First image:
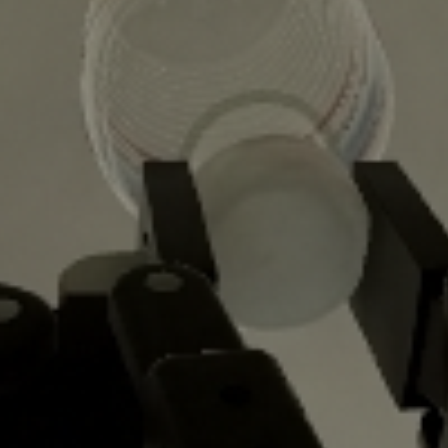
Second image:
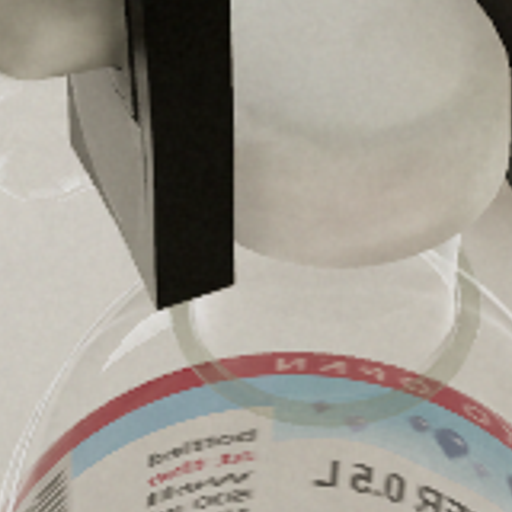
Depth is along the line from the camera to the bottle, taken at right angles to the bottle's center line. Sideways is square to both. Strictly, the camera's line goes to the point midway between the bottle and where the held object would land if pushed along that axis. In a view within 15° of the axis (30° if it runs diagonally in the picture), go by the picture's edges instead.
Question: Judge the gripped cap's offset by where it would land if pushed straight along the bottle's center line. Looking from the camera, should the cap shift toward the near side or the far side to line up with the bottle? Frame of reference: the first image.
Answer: Near side

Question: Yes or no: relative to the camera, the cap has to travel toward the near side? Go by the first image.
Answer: Yes

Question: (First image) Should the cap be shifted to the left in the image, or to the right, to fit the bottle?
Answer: It should be shifted to the right.

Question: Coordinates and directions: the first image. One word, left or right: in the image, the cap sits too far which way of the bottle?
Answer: left

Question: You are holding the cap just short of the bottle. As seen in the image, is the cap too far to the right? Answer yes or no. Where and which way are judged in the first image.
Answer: No

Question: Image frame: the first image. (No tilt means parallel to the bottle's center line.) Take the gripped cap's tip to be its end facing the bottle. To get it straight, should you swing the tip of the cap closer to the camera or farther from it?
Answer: farther

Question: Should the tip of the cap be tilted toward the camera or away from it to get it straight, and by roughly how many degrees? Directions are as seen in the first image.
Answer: Away from the camera, 4°

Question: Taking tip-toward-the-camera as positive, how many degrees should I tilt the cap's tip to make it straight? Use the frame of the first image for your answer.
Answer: -4 degrees
